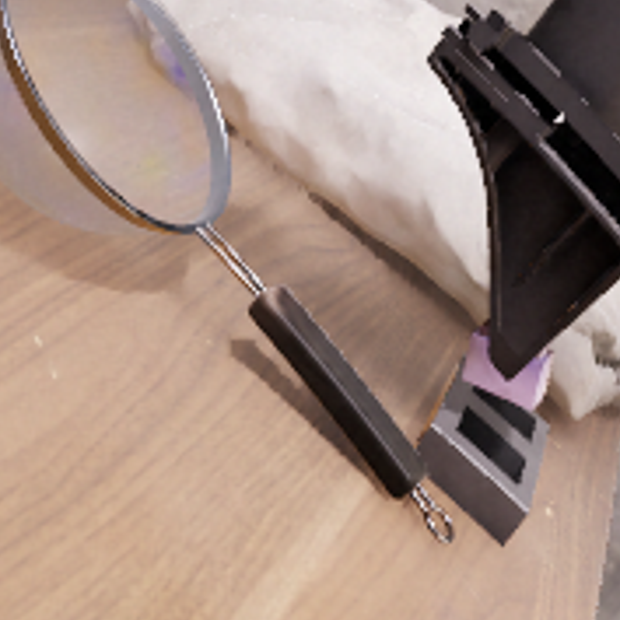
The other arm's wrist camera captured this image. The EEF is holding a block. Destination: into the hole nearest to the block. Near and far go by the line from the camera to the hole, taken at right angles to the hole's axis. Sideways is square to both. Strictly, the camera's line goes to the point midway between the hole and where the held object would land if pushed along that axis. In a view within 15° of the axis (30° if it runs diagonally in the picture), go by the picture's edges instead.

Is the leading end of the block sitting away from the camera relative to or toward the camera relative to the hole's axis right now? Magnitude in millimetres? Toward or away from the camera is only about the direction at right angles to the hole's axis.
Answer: Can't tell exactly from this view: somewhere between 4.0 mm toward and 15.0 mm away. I'd look again from closer, or from another side.

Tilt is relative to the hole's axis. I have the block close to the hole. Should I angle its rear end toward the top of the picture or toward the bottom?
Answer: Bottom

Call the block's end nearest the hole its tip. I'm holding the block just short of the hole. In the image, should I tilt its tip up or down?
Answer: Up

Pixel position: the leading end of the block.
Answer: (503, 387)

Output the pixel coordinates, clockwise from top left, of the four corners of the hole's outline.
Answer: (466, 405), (526, 459), (519, 487), (455, 429)

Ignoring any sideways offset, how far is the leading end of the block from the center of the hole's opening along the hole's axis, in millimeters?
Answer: 19.6 mm

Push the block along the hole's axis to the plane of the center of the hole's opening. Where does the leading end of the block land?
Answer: (478, 424)

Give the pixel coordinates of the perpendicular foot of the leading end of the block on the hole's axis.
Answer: (518, 408)
